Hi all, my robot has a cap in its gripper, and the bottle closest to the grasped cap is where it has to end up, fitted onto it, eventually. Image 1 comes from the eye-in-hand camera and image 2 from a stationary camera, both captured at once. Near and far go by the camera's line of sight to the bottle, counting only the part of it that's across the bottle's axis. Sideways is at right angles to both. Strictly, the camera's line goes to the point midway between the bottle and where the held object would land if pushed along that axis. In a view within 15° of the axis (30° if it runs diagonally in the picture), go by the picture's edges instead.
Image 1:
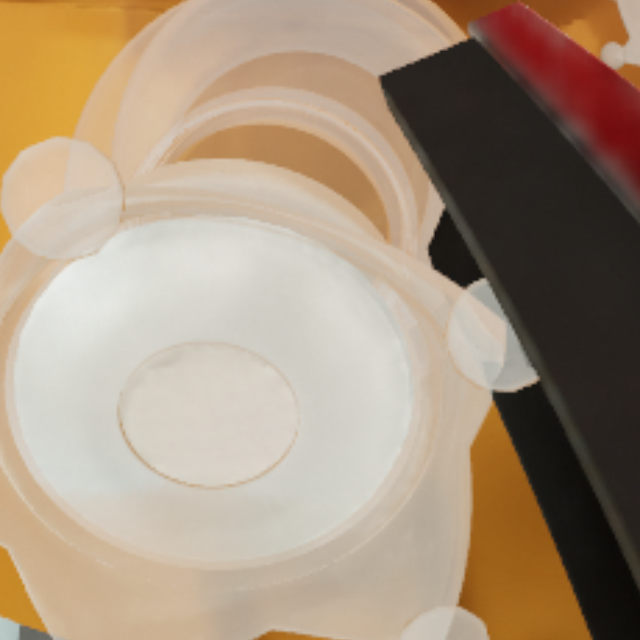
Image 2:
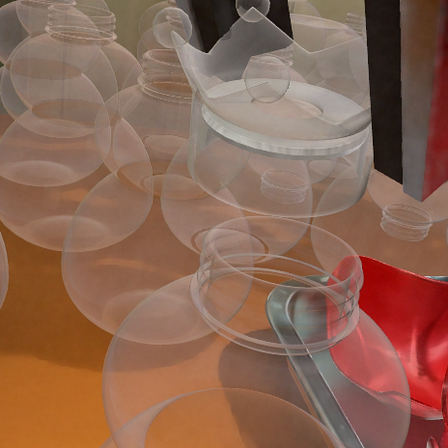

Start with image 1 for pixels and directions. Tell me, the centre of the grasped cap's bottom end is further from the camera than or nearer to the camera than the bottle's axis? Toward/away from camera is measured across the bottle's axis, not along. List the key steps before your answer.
Image 1: leading end at (220, 345), bottle at (256, 259)
Image 2: leading end at (277, 170), bottle at (283, 248)
Let g be the gap along the axis, d the offset away from image 1's camera, and s the offset to the right in image 1
s ≈ 0.9 mm
In image 1 it looks 9.4 mm out along the axis: 0.27 g + 0.96 d - 0.02 s = 9.4
In image 2 it looks 16.2 mm out along the axis: 0.9 g - 0.03 d - 0.44 s = 16.2
Solving: g = 18.6 mm, d = 4.6 mm
=> Further
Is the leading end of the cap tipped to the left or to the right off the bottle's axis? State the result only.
Left
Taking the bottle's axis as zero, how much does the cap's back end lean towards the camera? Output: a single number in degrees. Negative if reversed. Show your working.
Leading end at (220, 345)
30 mm back along its center line: (186, 533)
If it were straight, that would be at (139, 495)
The difference has a component of 14.7 px further from the camera
At about 12.23 px/mm, that's 14.7 / 12.23 = 1.2 mm
Its back end leans asin(1.2 / 30) = 2° that way, so its leading end points nearer to the camera
=> -2
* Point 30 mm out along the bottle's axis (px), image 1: (211, 341)
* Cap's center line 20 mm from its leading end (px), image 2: (290, 82)
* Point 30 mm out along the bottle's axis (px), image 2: (308, 122)
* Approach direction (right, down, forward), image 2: [-0.17, 0.89, 0.42]
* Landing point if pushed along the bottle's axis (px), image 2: (263, 247)
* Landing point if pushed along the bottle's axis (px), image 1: (246, 294)
